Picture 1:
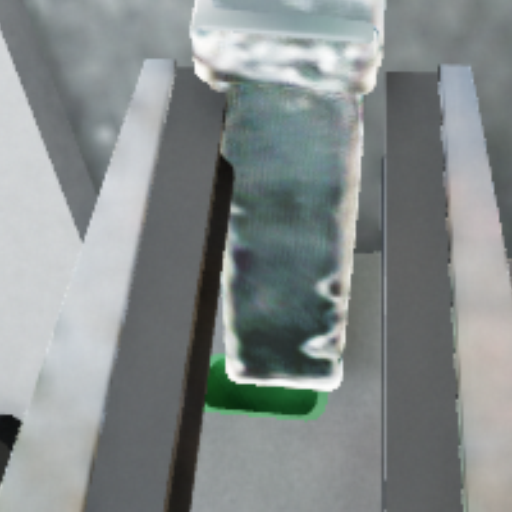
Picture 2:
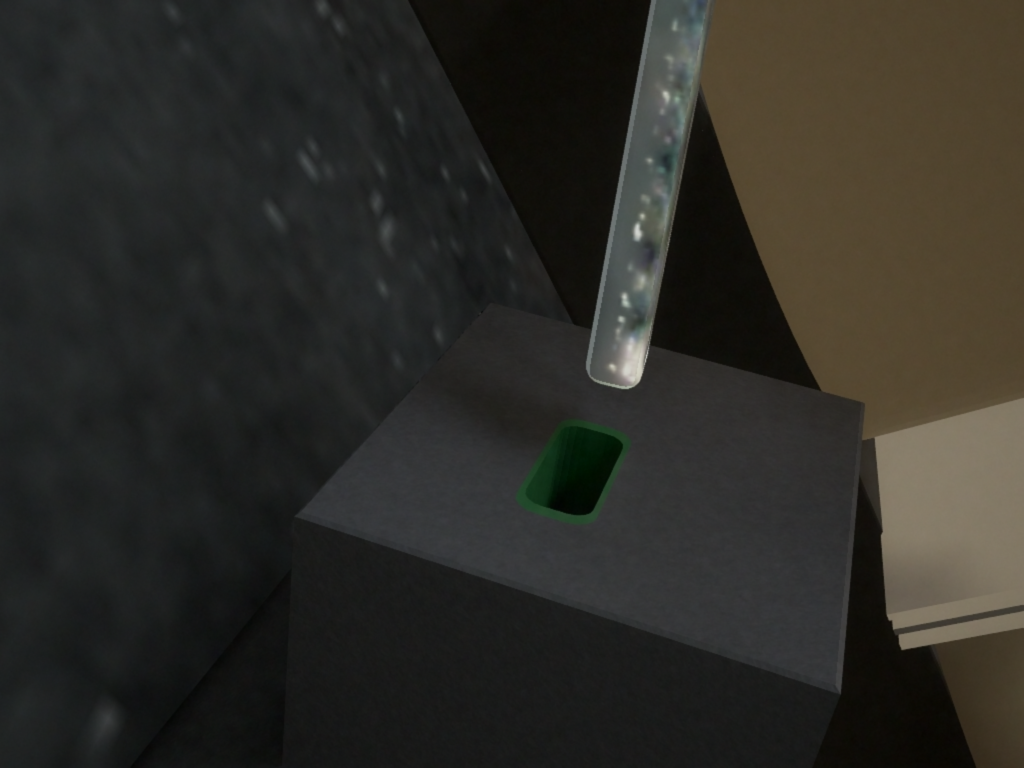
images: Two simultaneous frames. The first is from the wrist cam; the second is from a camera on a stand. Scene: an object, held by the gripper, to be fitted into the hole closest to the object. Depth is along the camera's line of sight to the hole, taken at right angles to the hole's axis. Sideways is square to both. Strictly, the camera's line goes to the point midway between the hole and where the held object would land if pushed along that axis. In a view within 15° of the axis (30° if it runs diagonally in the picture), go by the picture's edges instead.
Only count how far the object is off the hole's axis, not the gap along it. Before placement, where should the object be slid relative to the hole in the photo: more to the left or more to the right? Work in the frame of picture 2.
It should be slid more to the left.
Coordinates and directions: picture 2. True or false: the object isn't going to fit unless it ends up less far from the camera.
True
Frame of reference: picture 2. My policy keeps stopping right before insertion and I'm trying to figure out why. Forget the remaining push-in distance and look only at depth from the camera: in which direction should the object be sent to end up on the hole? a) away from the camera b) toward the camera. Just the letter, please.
b
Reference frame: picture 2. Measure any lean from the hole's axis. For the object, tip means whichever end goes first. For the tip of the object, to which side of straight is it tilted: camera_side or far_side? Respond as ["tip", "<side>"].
["tip", "camera_side"]
